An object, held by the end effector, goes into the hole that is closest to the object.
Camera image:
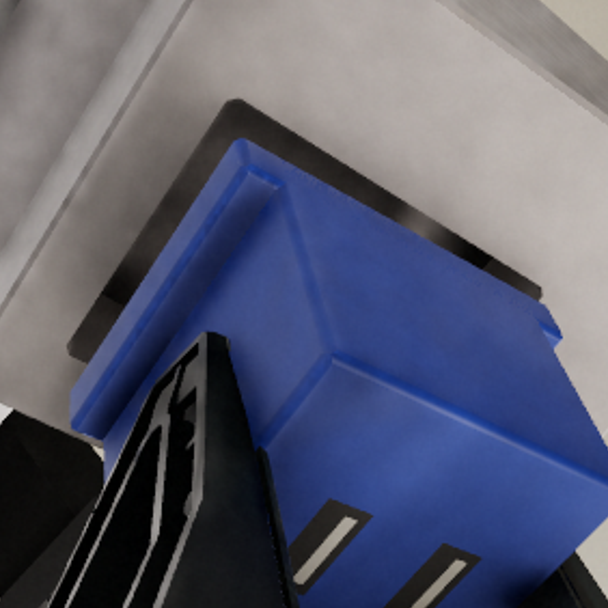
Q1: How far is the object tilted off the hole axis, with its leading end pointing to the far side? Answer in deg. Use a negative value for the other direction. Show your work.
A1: If it were straight, the object would be seen about 34° from end-on
It's seen about 37° from end-on
Its tail end leans 37 - 34 = 3° to the far side, so its leading end points to the near side
So: -3
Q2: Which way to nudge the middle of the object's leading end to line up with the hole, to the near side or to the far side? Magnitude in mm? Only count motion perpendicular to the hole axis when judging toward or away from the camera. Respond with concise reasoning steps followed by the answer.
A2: Leading end at (312, 348), hole at (305, 321)
Gap along the axis ≈ 8.5 mm
Pushed straight in, it lands at (308, 316)
Its miss has a component of 4.2 px to the near side
Scale that way ≈ 5.65 px/mm
Offset = 4.2 / 5.65 = 0.7 mm
So: Far side, 0.7 mm
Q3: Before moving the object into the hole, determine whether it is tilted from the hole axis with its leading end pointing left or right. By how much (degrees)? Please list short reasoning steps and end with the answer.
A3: Leading end at (312, 348)
30 mm back along its center line: (350, 487)
If it were straight, that would be at (327, 482)
The difference has a component of 22.4 px right
At about 8.1 px/mm, that's 22.4 / 8.1 = 2.8 mm
Its tail end leans asin(2.8 / 30) = 5° that way, so its leading end points left
So: Left, 5°
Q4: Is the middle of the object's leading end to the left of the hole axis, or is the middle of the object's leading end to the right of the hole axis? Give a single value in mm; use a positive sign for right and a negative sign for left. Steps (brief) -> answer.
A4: Leading end at (312, 348), hole at (305, 321)
Gap along the axis ≈ 8.5 mm
Pushed straight in, it lands at (308, 316)
Its miss has a component of 3.5 px right
Scale that way ≈ 6.65 px/mm
Offset = 3.5 / 6.65 = 0.5 mm
So: 0.5
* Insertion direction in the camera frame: [-0.09, -0.60, 0.80]
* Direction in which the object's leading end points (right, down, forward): [-0.18, -0.62, 0.76]
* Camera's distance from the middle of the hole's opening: 17.1 cm
